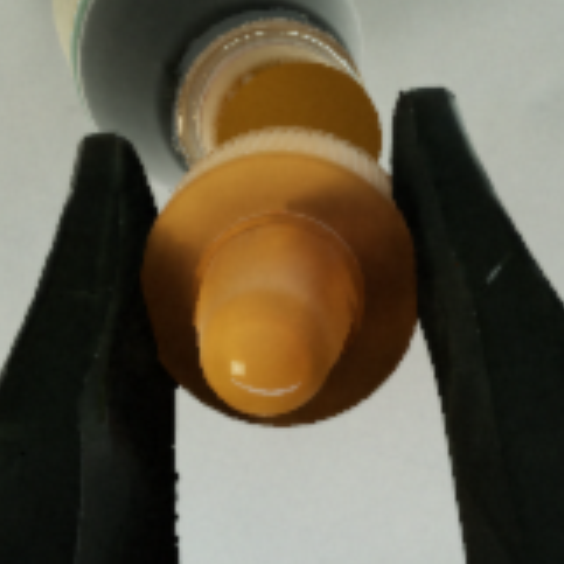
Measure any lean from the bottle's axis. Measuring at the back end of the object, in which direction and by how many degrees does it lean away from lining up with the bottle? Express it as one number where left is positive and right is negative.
+15.0°

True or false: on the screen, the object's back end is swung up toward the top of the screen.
True

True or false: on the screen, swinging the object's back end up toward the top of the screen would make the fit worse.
True

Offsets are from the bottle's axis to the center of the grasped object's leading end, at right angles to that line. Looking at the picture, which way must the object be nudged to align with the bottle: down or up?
Up

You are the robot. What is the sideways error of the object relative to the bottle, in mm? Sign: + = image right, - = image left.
-11 mm
